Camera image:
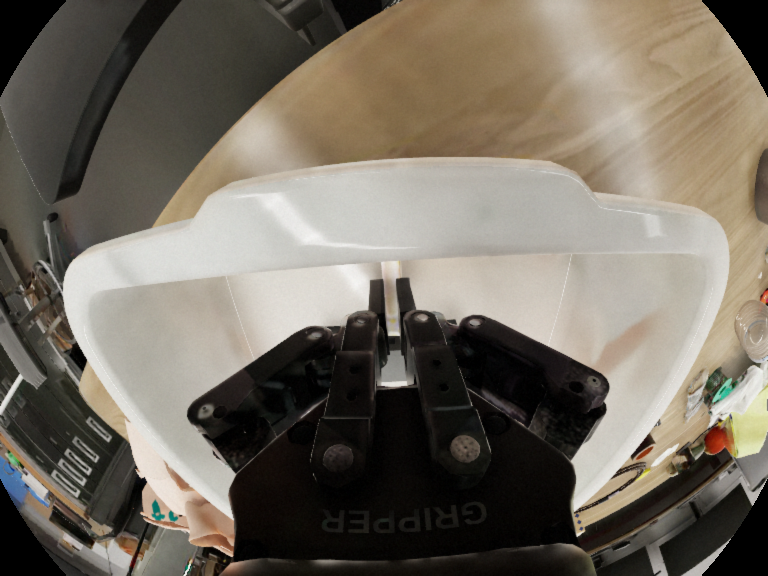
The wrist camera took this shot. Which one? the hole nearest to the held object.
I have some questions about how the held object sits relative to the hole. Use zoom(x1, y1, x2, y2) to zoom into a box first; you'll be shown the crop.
zoom(350, 270, 450, 370)
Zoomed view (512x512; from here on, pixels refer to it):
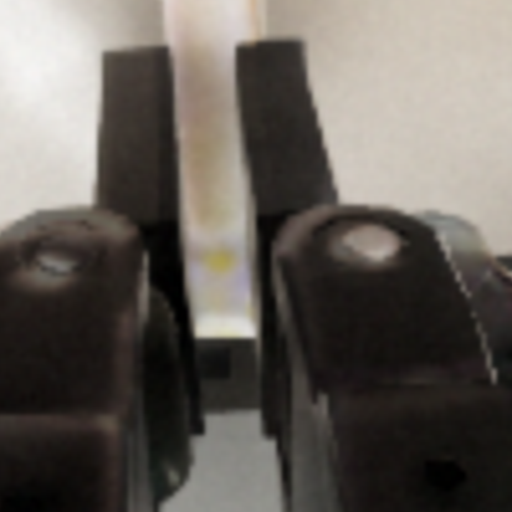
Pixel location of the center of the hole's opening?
(181, 366)
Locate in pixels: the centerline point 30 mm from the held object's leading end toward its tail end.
(215, 82)
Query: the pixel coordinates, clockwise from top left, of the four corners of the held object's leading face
(196, 315), (281, 319), (275, 343), (188, 338)
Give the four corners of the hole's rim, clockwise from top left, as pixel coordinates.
(134, 353), (230, 348), (231, 379), (132, 384)
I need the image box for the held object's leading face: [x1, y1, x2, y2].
[188, 315, 281, 343]
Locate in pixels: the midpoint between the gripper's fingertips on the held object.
(218, 125)
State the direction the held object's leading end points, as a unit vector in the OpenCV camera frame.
[0.08, 0.89, 0.45]
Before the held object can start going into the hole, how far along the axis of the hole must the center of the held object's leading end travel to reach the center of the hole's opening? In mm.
3 mm
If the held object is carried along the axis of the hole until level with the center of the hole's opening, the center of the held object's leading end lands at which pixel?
(236, 350)
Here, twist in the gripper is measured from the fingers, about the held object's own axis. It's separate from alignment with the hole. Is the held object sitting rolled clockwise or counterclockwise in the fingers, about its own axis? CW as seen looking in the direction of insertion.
Clockwise
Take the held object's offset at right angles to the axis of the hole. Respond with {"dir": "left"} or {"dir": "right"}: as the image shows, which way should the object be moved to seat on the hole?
{"dir": "left"}
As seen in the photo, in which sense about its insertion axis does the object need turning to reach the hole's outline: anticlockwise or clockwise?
anticlockwise
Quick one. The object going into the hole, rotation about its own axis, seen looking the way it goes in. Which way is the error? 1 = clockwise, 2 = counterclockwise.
1
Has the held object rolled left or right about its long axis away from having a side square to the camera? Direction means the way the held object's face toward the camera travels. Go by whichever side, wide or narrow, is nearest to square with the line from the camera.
Left
